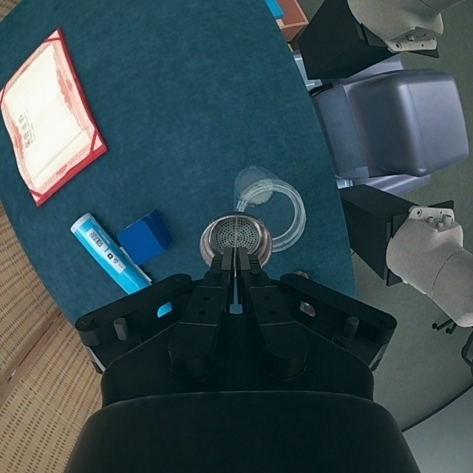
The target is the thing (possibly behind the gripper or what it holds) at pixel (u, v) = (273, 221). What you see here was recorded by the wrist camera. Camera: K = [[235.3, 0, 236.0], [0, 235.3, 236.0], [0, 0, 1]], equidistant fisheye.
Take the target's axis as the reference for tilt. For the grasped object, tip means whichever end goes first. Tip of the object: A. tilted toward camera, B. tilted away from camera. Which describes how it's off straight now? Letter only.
A
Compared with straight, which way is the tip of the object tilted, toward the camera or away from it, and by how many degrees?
Toward the camera, 8°
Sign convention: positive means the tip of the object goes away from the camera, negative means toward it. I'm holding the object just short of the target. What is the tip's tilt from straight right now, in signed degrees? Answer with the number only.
-8
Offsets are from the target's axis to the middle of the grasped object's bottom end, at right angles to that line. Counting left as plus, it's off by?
32.3 mm
